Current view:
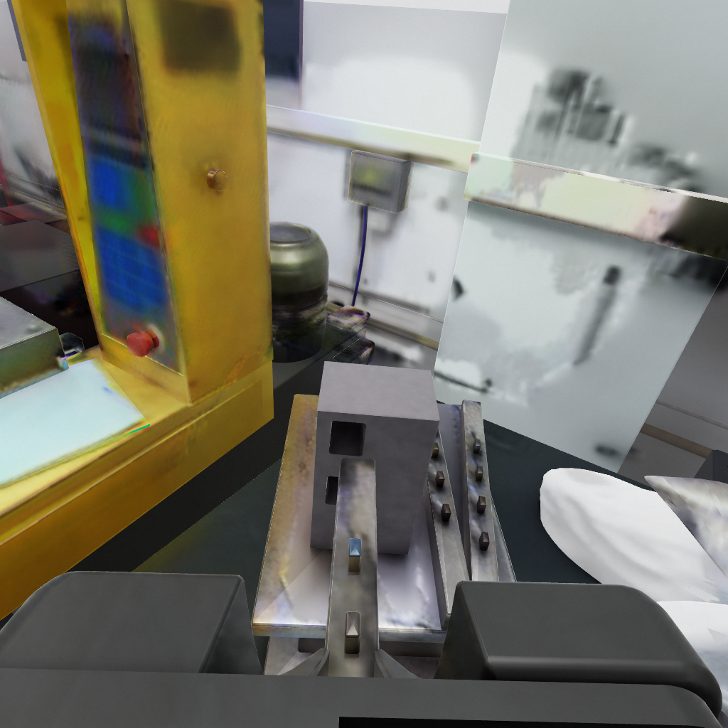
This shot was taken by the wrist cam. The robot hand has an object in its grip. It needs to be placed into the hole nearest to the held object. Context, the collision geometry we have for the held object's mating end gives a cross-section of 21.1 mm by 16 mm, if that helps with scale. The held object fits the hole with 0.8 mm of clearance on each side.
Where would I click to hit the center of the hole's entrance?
(347, 439)
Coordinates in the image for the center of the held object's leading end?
(357, 475)
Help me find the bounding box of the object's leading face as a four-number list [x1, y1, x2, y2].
[339, 456, 375, 493]
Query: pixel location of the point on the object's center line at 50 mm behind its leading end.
(354, 562)
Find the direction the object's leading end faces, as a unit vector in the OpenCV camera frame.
[0.01, -0.45, 0.89]
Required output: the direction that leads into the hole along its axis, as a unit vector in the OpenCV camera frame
[0.01, -0.55, 0.84]
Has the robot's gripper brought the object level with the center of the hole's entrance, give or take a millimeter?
No
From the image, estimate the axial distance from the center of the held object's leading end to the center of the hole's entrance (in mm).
24.7 mm
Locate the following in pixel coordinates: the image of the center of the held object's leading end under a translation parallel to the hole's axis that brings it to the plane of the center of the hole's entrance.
(358, 439)
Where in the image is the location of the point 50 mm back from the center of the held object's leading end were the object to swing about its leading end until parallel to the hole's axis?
(353, 572)
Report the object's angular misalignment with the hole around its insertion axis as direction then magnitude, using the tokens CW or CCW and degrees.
CCW 4
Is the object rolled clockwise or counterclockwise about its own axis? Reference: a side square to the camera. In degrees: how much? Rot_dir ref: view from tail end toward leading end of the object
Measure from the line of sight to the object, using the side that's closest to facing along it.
0°
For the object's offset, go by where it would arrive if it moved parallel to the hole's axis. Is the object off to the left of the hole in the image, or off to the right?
It's off to the right.
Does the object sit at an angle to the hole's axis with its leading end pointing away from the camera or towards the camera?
Away
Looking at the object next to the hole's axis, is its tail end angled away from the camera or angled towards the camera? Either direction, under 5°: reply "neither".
Towards
